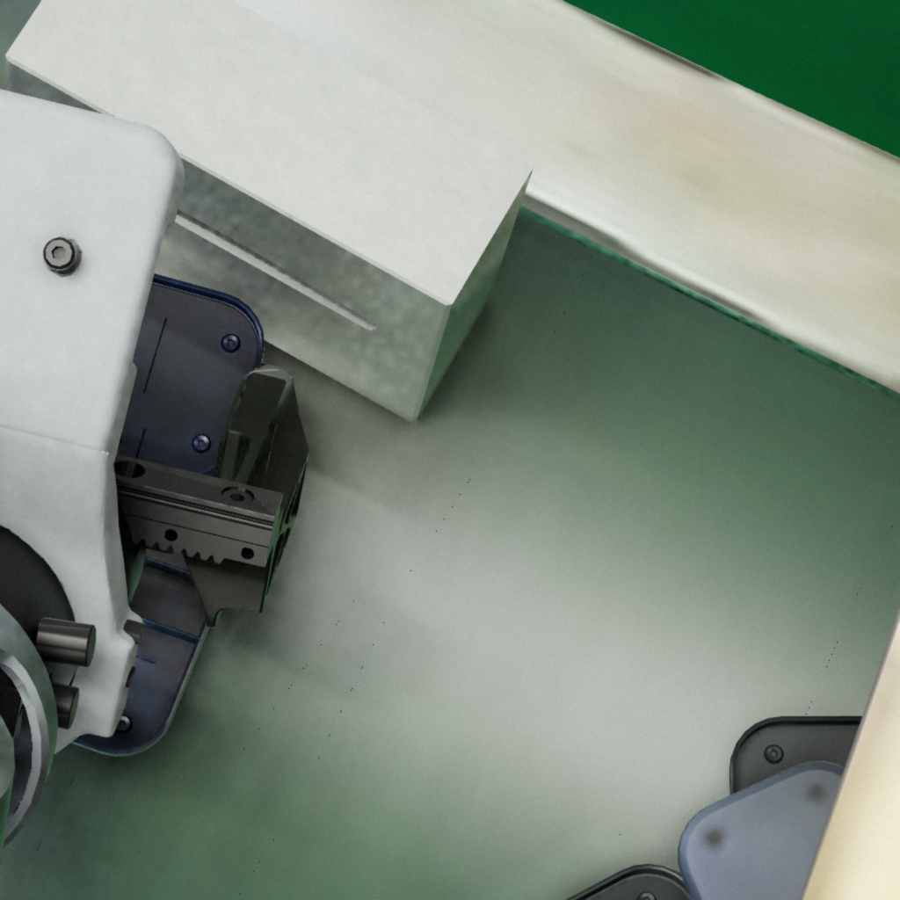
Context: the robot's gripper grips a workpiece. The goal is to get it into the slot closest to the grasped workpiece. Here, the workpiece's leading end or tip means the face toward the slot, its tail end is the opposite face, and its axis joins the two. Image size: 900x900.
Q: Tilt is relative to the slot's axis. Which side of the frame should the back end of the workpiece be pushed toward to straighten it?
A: Left

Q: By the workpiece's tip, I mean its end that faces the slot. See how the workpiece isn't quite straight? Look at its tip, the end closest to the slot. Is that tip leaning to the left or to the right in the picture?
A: Left

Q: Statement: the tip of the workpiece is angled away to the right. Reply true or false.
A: false

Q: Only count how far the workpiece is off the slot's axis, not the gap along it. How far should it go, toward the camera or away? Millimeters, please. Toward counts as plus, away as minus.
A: +26 mm

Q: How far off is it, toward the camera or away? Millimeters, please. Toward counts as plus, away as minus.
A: -26 mm

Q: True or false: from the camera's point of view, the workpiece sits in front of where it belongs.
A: False

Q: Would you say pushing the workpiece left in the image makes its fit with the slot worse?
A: Yes

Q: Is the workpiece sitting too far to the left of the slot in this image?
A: Yes
